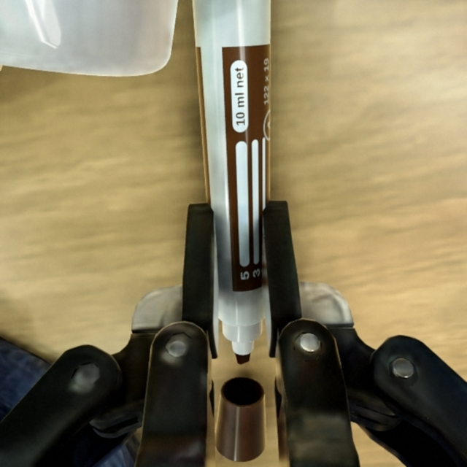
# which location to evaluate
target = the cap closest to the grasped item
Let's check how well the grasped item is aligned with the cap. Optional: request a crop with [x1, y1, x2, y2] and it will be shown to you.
[140, 247, 360, 467]
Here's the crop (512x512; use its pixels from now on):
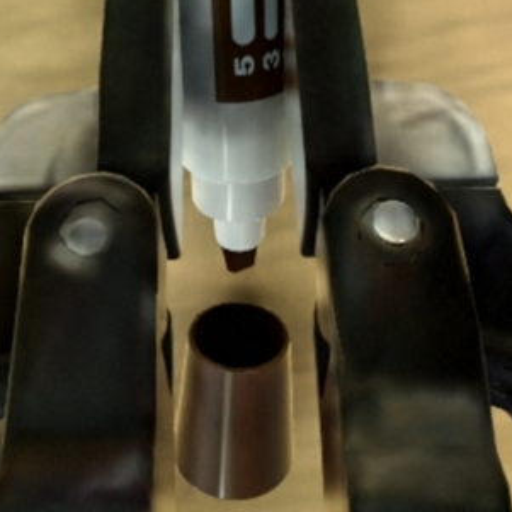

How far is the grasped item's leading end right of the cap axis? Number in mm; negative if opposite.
0.2

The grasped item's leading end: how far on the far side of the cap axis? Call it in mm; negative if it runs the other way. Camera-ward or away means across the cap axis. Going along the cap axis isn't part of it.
-4.1

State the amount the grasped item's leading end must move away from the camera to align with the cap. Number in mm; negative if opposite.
4.1

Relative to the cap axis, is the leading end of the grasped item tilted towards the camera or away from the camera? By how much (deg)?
Away, 2°

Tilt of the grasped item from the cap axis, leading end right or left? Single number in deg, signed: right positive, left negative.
4

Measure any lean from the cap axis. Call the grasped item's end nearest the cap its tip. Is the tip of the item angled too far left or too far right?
Too far right
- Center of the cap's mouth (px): (238, 334)
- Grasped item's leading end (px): (243, 271)
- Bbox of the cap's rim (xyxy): [192, 303, 285, 367]
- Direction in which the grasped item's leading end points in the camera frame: [0.03, 0.91, 0.41]
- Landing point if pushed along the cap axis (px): (239, 353)
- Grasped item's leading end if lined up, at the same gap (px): (242, 253)
